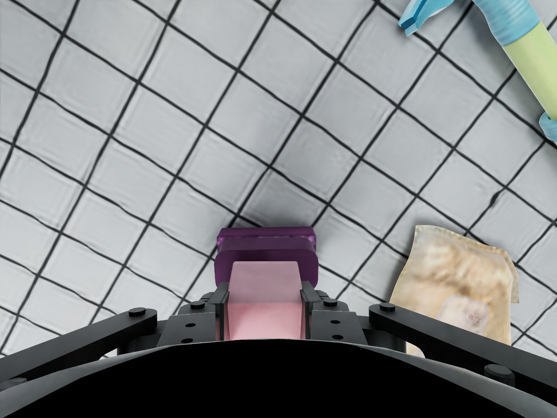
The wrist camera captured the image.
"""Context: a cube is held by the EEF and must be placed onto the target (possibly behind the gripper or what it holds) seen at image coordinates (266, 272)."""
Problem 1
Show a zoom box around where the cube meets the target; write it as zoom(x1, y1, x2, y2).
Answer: zoom(160, 220, 350, 410)
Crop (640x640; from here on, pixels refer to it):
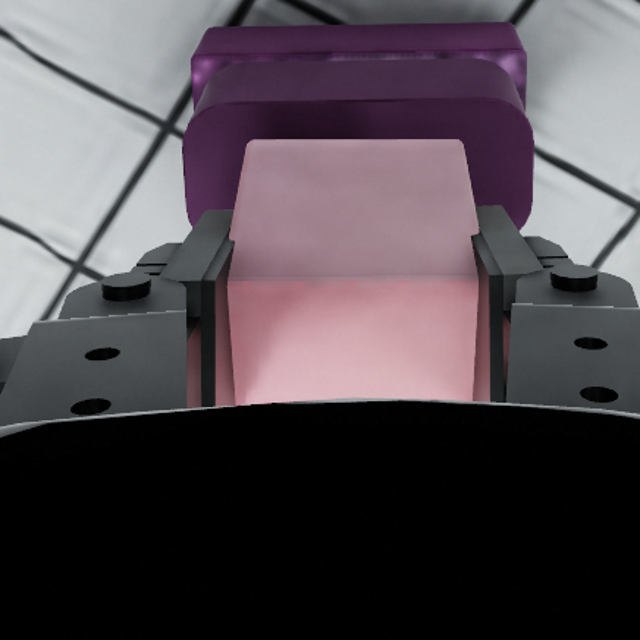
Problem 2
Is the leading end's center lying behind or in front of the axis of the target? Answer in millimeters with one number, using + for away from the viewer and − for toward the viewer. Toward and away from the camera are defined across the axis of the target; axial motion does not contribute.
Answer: 1.6
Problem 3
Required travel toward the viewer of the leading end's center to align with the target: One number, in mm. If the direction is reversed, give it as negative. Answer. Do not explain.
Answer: 1.6
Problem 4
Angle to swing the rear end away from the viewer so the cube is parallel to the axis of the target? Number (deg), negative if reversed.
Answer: -8
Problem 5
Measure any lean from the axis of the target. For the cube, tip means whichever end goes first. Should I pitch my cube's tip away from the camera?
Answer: Yes.
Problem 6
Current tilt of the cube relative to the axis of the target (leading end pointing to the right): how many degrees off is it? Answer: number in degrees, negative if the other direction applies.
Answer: -1
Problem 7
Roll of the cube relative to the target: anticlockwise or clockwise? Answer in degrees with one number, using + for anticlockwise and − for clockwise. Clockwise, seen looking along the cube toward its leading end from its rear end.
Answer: -1
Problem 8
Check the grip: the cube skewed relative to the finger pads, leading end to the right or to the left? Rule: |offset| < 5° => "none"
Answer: none
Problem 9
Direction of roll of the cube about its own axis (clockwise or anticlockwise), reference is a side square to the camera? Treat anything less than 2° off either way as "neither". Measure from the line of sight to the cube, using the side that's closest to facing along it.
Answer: neither
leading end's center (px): (355, 223)
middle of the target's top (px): (359, 177)
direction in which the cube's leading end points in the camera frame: [-0.04, -0.37, 0.93]
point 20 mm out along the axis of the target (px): (357, 237)
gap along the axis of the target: 12.9 mm
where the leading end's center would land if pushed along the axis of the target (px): (356, 185)
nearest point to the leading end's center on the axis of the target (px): (358, 214)
